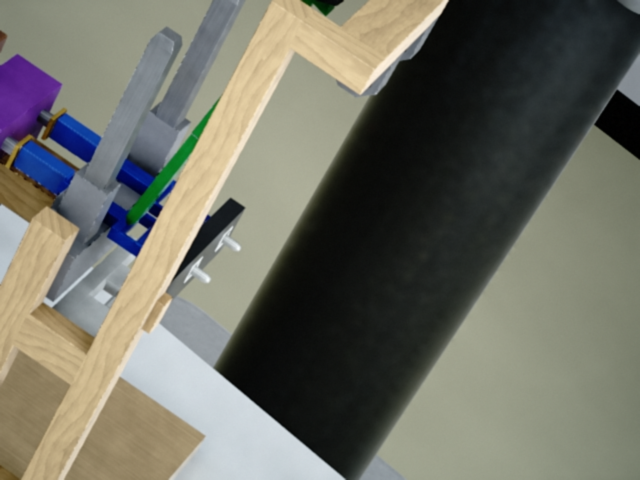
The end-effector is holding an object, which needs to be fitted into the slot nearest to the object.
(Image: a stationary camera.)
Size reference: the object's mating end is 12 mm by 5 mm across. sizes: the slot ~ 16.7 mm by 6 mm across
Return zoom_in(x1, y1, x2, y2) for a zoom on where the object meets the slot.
zoom_in(80, 130, 210, 260)
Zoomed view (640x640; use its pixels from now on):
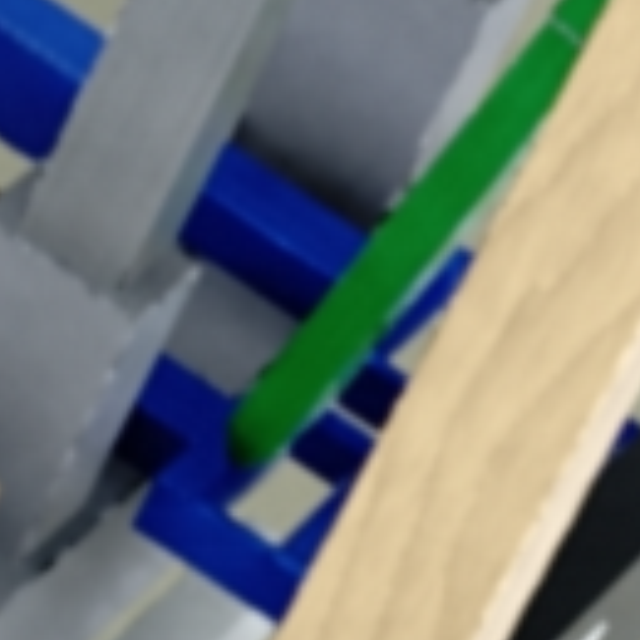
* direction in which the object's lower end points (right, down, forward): [-0.55, 0.62, 0.57]
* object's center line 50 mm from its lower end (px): (567, 50)
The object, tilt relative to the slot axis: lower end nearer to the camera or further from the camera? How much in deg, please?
further, 2 degrees
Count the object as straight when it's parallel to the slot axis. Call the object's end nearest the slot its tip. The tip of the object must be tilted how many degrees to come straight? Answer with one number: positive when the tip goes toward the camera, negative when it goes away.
+2°
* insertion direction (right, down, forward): [-0.42, 0.72, 0.56]
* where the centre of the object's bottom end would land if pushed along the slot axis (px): (249, 453)
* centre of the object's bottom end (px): (256, 440)
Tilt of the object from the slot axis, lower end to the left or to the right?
left
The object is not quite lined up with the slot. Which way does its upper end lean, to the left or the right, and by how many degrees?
To the right, 9°
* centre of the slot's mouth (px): (294, 474)
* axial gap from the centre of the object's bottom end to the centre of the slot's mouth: 1.5 mm
